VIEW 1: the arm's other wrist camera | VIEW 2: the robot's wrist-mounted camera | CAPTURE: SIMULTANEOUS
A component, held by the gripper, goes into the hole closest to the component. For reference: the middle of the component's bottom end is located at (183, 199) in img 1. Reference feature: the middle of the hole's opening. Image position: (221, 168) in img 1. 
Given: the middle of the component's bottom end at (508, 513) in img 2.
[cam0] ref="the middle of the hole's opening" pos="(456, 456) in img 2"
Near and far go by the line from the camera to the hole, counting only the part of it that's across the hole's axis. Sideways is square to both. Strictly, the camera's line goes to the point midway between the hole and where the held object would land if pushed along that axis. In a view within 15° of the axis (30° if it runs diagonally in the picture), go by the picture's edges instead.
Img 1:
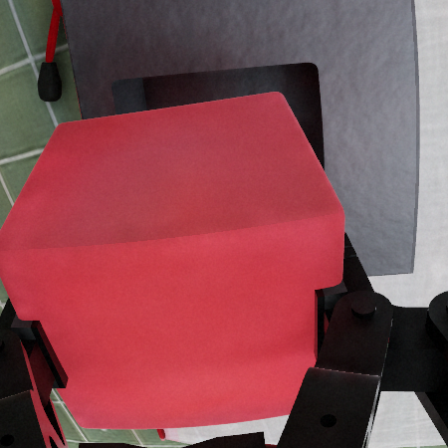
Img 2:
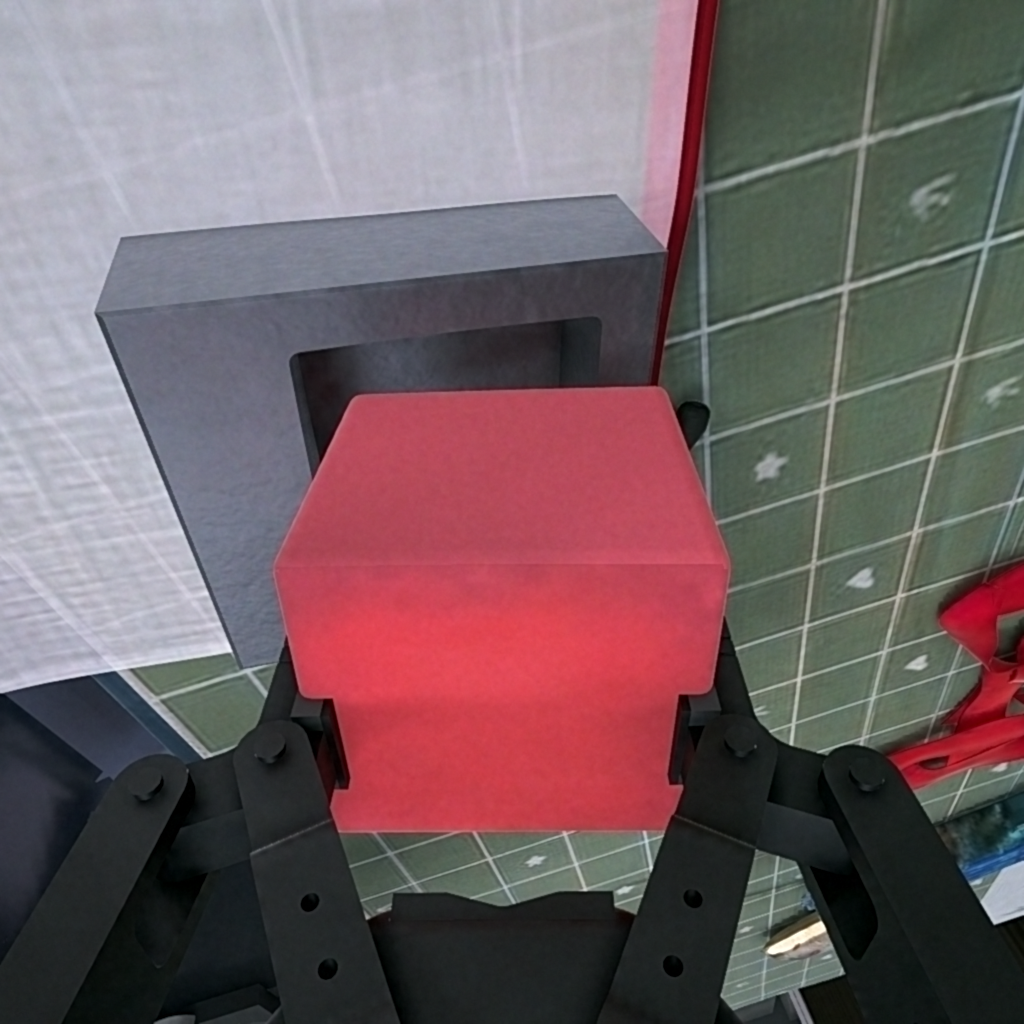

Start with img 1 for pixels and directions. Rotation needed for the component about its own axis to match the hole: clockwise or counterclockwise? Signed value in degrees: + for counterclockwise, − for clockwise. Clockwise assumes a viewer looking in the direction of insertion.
0
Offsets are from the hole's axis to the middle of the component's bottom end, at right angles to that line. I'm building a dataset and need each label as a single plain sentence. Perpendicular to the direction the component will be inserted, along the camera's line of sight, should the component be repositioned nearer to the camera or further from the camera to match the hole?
It should be repositioned nearer to the camera.
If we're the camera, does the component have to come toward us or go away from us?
toward us
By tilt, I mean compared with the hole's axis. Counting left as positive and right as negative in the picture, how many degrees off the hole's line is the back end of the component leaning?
-15°
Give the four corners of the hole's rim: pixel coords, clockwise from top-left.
(109, 80), (317, 61), (327, 250), (142, 252)
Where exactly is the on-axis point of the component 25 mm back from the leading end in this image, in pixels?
(184, 245)
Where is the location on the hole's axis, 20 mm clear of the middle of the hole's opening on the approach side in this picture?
(211, 191)
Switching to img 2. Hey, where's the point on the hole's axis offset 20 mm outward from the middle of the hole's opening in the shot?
(470, 504)
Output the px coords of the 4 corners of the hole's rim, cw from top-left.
(281, 352), (603, 313), (585, 533), (334, 576)
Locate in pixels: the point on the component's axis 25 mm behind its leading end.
(507, 576)
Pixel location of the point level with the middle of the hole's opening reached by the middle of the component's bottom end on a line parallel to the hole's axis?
(487, 451)
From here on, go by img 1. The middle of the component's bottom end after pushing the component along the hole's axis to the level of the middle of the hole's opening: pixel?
(199, 170)
